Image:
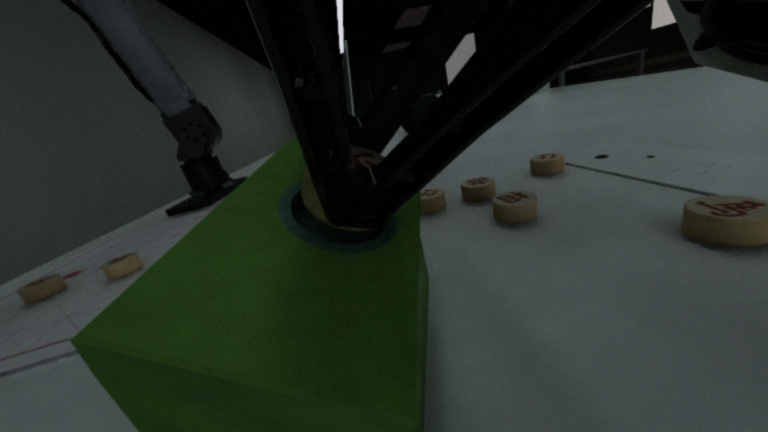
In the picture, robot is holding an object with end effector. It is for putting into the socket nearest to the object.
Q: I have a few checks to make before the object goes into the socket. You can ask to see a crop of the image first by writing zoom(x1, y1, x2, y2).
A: zoom(240, 140, 430, 330)
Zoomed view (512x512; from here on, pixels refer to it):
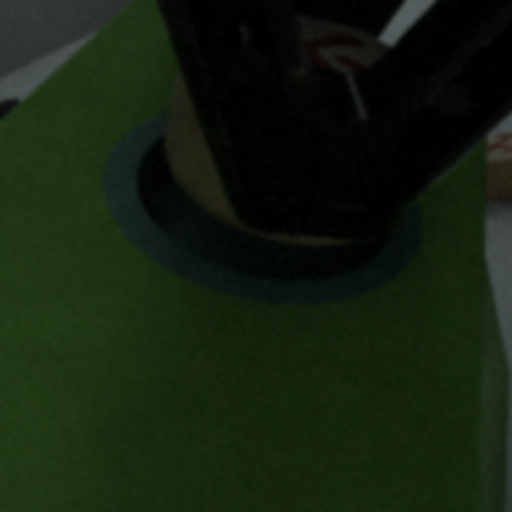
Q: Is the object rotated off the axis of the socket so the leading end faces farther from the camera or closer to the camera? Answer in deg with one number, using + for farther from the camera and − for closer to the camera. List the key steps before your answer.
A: If it were straight, the object would be seen about 55° from end-on
It's seen about 55° from end-on
Its back end leans 55 - 55 = 0°
Answer: 0
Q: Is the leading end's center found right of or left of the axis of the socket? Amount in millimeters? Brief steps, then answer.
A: Leading end at (285, 169), socket at (271, 189)
Gap along the axis ≈ 2.8 mm
Pushed straight in, it lands at (280, 190)
Its miss has a component of 8.9 px right
Scale that way ≈ 9.52 px/mm
Offset = 8.9 / 9.52 = 0.9 mm
Answer: Right, 0.9 mm
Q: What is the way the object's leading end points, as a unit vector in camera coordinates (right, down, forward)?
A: [-0.31, 0.76, 0.57]
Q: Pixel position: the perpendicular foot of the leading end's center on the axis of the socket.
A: (276, 168)
